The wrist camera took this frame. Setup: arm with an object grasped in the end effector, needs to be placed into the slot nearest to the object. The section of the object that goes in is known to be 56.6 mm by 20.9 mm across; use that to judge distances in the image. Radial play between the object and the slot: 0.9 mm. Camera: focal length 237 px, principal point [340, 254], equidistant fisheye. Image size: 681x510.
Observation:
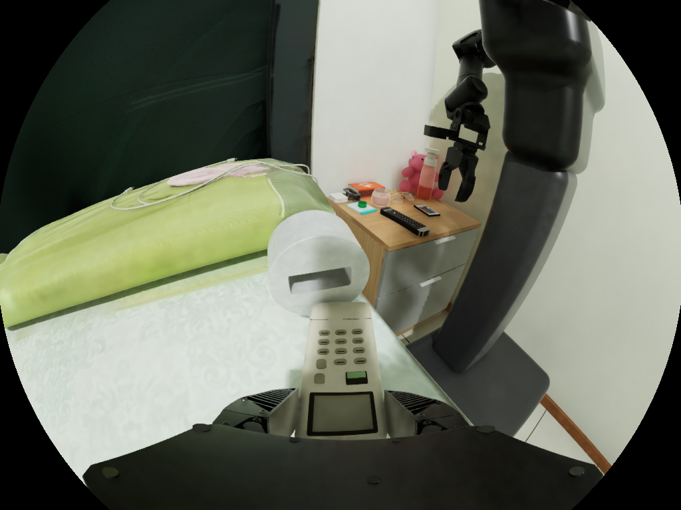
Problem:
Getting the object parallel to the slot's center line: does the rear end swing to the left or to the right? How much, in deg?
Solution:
13° right
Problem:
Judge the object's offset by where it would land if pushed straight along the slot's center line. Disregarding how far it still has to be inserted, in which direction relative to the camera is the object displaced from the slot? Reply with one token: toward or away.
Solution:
away
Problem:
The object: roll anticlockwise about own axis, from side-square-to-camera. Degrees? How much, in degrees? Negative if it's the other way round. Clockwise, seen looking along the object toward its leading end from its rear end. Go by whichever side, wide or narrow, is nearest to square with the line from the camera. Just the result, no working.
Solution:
2
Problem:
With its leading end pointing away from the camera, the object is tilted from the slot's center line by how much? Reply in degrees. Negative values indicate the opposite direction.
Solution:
11
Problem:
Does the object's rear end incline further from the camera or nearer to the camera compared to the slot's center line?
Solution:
nearer
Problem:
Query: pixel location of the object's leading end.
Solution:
[340, 309]
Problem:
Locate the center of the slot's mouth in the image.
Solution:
[320, 281]
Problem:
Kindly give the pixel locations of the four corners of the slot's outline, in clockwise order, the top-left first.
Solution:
[287, 276], [351, 266], [351, 284], [290, 295]
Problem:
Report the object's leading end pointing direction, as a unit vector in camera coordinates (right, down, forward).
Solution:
[0.00, -0.45, 0.89]
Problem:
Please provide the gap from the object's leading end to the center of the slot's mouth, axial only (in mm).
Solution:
7
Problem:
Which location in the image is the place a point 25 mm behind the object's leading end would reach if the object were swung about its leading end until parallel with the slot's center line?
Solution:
[347, 328]
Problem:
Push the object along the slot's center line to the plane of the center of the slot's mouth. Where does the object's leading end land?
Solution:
[339, 303]
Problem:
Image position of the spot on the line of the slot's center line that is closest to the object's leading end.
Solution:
[322, 286]
